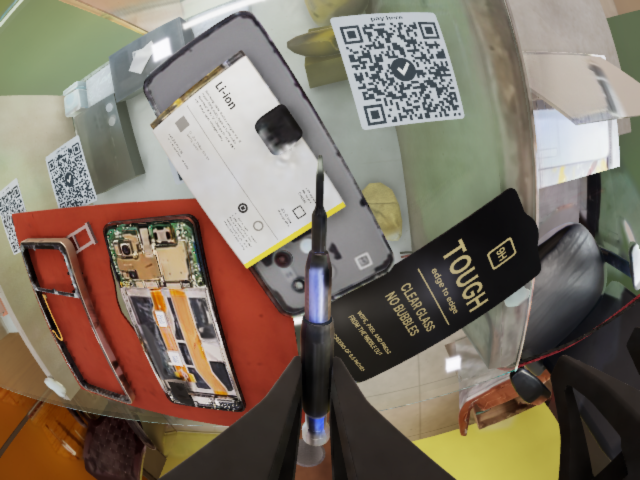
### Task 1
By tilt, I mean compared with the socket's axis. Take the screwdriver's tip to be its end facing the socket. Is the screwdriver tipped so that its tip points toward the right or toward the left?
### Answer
Its tip points toward the right.

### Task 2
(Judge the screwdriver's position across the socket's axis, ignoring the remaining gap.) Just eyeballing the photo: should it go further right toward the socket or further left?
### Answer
It should go further left.

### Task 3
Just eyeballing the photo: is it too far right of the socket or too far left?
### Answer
It's too far right.

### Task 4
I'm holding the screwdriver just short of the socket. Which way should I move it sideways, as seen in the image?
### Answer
Left.

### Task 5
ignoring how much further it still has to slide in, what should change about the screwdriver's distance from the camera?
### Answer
make it farther

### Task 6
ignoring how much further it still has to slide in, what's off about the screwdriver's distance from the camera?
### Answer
it's too close

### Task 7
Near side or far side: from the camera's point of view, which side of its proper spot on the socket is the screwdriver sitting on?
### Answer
Near side
